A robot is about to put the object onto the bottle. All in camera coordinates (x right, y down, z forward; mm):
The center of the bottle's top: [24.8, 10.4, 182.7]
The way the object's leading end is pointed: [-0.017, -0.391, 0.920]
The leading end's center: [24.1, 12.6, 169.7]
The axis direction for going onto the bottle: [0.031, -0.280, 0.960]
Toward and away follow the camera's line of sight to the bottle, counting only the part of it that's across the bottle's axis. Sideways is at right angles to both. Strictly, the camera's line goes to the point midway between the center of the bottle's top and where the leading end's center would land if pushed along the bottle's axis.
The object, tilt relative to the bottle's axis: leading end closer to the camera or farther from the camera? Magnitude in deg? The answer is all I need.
7° closer
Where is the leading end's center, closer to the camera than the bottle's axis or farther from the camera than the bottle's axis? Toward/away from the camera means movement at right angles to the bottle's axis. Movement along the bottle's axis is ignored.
Closer
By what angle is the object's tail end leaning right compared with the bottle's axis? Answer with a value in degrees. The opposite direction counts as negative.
1
